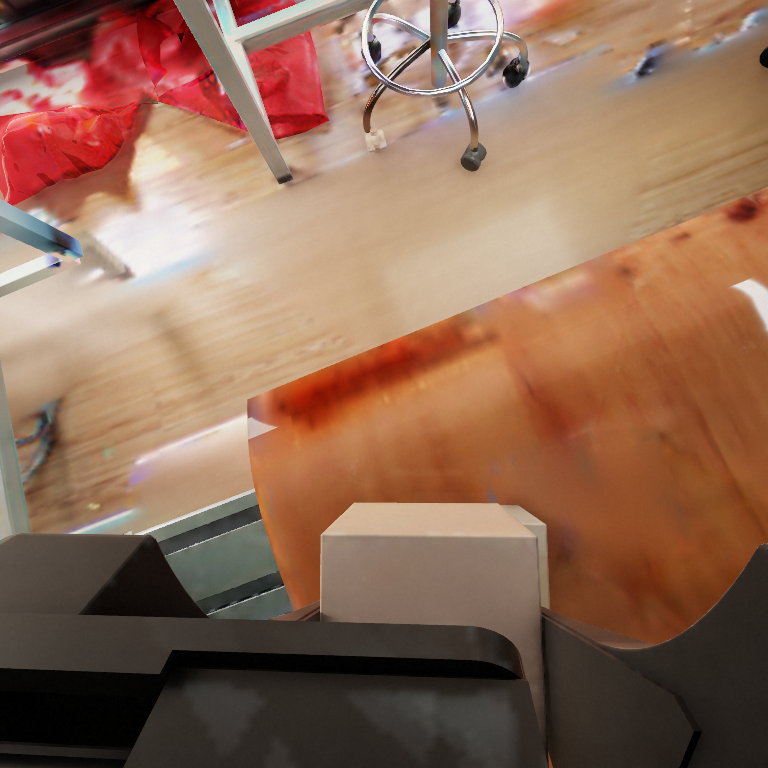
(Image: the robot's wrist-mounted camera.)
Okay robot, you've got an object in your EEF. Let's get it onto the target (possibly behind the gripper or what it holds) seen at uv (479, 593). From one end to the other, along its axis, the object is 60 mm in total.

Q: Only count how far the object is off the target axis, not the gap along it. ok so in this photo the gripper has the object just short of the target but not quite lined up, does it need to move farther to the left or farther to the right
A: farther to the right

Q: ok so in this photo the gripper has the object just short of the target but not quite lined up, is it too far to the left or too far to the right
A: too far to the left

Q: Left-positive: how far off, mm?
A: 20.0 mm

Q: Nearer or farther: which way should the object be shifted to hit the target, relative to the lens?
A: Farther

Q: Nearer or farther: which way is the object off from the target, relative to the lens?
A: Nearer
